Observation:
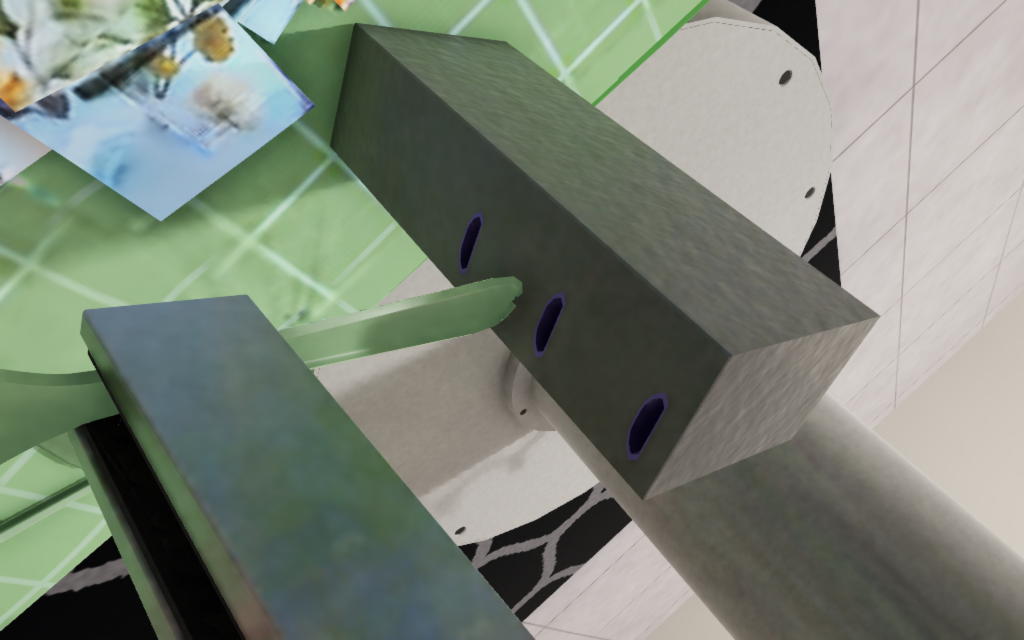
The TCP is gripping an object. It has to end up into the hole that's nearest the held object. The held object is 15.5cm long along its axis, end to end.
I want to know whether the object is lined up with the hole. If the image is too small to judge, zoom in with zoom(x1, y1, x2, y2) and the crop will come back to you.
zoom(230, 50, 650, 470)
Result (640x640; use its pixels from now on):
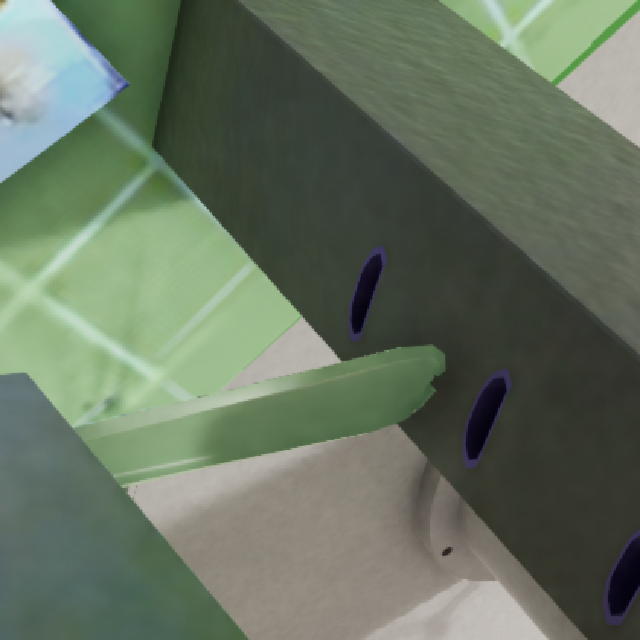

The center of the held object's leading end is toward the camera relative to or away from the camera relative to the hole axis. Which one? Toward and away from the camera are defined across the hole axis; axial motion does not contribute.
Toward

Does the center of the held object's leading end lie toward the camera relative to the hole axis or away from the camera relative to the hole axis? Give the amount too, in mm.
0.9 mm toward

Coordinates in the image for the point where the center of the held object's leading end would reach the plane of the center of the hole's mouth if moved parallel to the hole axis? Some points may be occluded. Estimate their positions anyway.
[479, 369]

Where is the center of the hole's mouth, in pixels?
[483, 416]

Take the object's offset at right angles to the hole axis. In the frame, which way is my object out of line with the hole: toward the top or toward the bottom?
top

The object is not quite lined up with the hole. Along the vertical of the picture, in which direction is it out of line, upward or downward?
Upward

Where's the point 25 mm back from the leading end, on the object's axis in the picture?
[318, 403]

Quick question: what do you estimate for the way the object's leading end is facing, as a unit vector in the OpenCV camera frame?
[0.63, -0.17, 0.76]

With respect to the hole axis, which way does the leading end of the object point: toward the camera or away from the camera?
Away

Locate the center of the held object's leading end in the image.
[435, 376]

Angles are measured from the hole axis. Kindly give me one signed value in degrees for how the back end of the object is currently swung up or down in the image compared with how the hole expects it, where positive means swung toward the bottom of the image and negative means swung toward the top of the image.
+3.5°

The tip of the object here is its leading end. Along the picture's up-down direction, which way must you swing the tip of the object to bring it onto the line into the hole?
Downward
